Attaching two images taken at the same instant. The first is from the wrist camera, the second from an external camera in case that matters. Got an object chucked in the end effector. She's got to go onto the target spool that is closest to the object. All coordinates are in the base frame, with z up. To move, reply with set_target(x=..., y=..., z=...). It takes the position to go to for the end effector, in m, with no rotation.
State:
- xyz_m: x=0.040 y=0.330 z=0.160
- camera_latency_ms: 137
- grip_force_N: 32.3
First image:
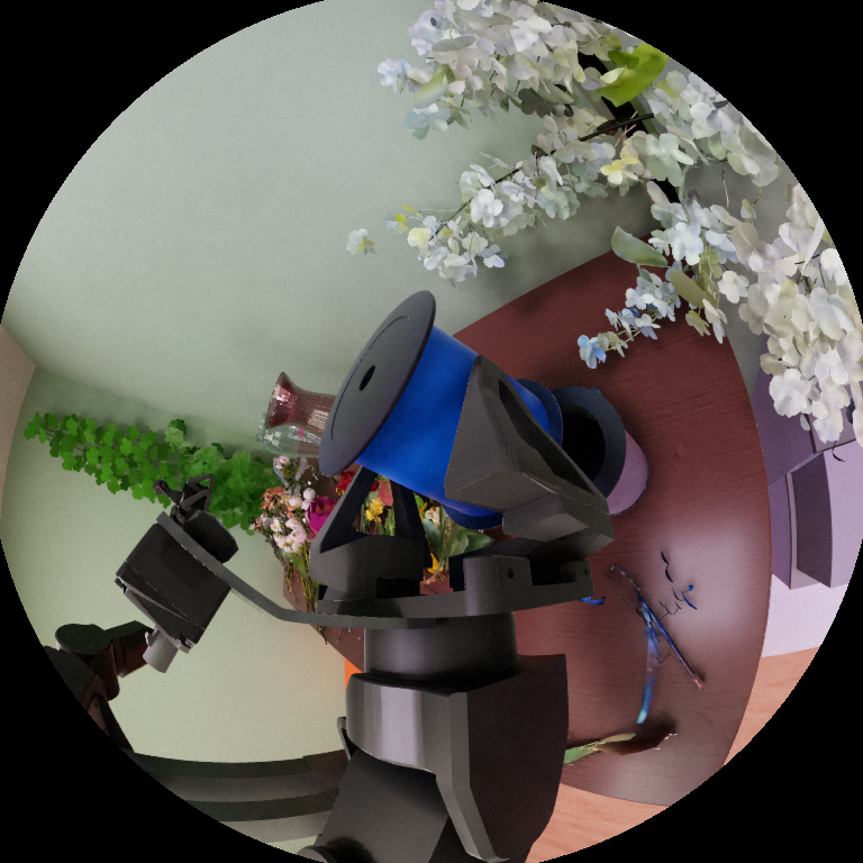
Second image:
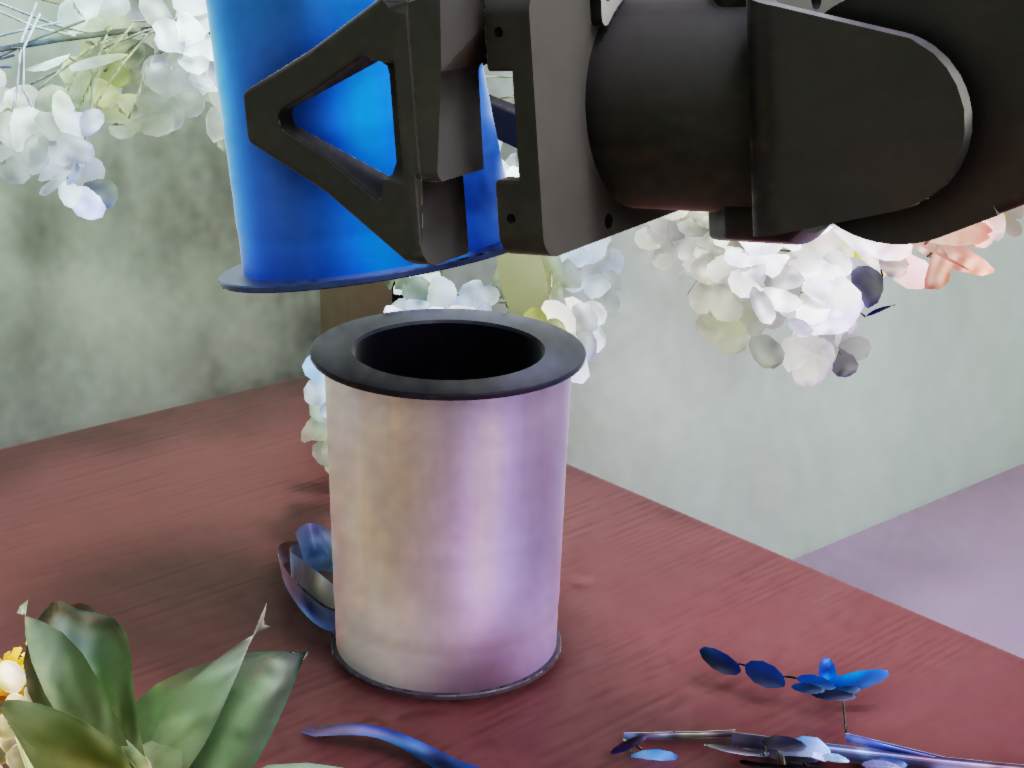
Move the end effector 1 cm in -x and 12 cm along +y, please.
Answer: set_target(x=0.030, y=0.450, z=0.160)
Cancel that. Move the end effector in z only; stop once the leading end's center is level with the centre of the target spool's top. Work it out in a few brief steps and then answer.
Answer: Now at x=0.040 y=0.330 z=0.160
Move by x=0.000 y=0.000 z=-0.035
x: 0.040 + 0.000 = 0.040
y: 0.330 + 0.000 = 0.330
z: 0.160 - 0.035 = 0.125
Answer: set_target(x=0.040, y=0.330, z=0.125)
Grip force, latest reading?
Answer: 32.3 N
